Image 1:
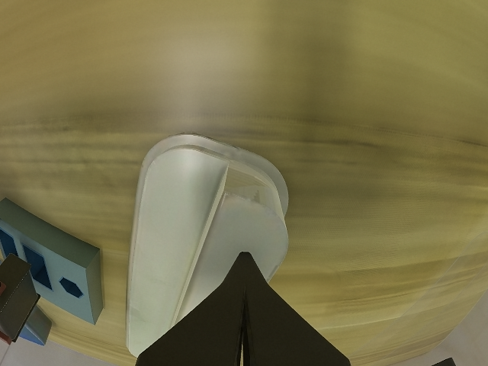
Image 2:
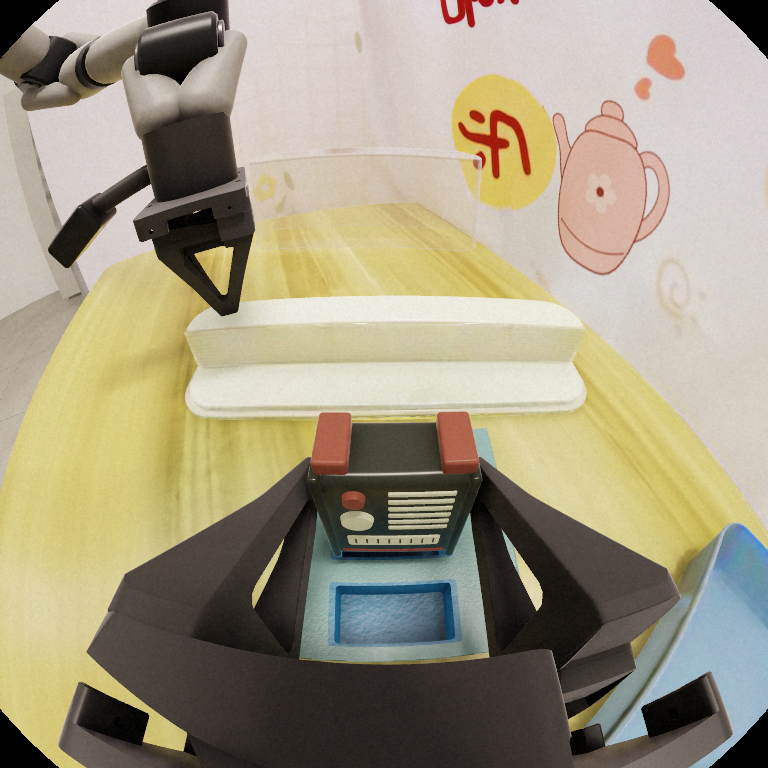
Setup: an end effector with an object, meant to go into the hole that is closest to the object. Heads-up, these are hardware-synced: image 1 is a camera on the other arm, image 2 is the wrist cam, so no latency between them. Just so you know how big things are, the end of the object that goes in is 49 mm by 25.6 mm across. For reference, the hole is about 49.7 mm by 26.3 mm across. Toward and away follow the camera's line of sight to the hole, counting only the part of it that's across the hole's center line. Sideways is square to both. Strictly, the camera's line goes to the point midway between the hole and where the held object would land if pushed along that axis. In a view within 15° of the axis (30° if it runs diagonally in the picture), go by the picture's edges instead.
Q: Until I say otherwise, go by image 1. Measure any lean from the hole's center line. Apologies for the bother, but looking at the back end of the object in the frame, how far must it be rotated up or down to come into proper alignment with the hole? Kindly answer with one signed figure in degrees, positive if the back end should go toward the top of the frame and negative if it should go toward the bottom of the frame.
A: +3°

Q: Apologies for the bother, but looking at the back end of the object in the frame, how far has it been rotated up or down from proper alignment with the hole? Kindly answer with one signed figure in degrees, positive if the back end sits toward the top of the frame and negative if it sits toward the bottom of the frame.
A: -3°

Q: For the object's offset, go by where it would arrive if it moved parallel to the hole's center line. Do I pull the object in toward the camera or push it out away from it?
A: Pull it in toward the camera, 3.1 mm.

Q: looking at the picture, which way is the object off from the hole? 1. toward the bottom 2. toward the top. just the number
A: 2

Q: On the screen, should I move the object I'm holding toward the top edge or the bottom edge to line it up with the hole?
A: bottom

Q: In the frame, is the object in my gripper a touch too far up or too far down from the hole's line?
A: up

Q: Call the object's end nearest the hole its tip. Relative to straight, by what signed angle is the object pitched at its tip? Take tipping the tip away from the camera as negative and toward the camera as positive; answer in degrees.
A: -3°
